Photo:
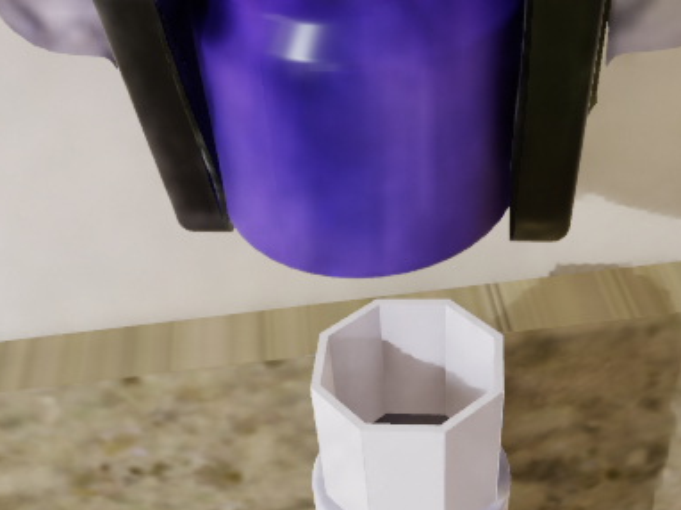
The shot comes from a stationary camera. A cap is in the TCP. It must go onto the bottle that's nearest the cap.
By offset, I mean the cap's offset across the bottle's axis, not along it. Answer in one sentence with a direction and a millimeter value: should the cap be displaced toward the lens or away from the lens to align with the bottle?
It should be displaced 3.2 mm away from the lens.

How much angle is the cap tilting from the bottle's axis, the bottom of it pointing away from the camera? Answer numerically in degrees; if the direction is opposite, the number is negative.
1
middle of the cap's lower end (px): [369, 190]
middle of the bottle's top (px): [406, 361]
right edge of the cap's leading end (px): [514, 179]
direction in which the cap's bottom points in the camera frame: [0.10, 0.65, 0.76]
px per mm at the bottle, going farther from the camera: 4.5
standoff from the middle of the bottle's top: 33.8 mm
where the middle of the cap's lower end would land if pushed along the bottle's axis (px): [382, 378]
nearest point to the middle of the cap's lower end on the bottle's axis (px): [399, 173]
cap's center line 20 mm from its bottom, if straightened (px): [358, 36]
